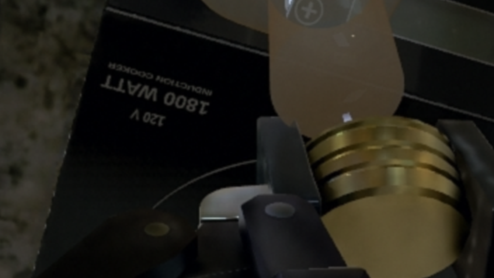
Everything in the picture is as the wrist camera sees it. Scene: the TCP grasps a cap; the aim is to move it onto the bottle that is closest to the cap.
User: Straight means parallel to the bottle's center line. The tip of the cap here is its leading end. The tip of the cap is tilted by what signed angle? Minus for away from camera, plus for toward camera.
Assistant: +11.9°

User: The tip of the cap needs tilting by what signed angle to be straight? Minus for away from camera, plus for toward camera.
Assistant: -11.9°

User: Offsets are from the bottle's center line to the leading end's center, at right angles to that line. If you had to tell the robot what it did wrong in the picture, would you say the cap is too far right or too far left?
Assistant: I'd say it's too far right.

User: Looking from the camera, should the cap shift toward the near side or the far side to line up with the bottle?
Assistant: Near side
